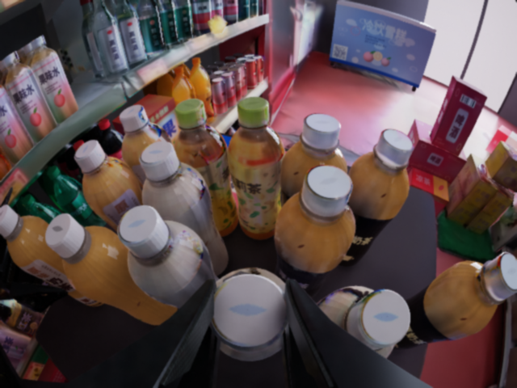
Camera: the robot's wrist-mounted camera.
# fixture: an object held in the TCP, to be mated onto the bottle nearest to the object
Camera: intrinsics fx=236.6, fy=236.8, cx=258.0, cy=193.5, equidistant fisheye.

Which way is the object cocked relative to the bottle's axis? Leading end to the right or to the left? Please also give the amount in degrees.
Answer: 1 degree right

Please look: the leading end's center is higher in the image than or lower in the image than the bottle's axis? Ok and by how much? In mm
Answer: 13.9 mm lower

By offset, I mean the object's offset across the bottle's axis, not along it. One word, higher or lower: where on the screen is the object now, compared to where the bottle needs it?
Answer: lower
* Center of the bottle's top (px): (243, 294)
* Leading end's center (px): (250, 319)
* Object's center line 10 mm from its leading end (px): (248, 314)
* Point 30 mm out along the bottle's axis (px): (238, 274)
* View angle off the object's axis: 12 degrees
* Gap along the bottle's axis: 8.8 mm
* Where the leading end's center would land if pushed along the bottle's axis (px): (250, 322)
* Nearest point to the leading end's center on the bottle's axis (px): (242, 290)
